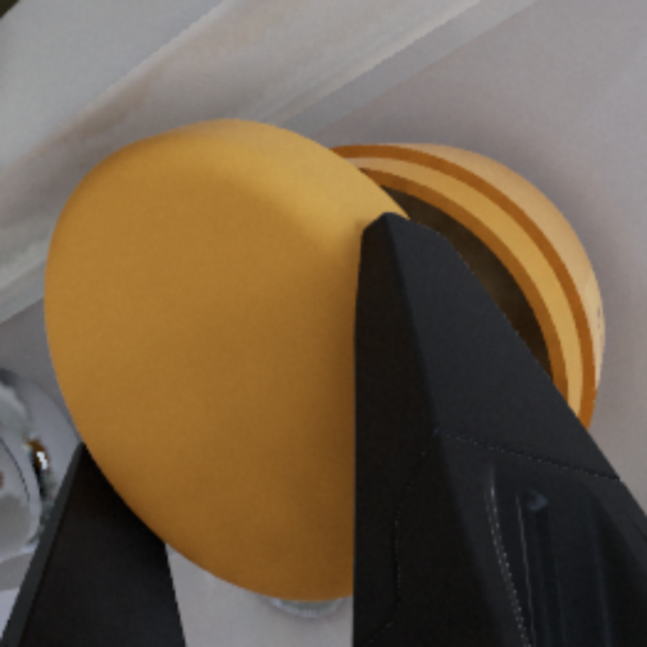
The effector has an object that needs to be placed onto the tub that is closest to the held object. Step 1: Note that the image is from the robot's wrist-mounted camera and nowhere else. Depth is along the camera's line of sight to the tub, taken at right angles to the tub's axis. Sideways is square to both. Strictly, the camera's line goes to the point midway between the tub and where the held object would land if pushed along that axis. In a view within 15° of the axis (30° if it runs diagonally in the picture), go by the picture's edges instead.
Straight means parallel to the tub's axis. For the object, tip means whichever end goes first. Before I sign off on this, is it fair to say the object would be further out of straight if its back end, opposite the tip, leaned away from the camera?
Yes
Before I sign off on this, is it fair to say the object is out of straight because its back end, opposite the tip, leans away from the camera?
Yes
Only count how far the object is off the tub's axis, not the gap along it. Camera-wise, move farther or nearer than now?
Nearer
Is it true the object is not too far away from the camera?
No
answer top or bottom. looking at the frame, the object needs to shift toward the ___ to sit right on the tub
bottom
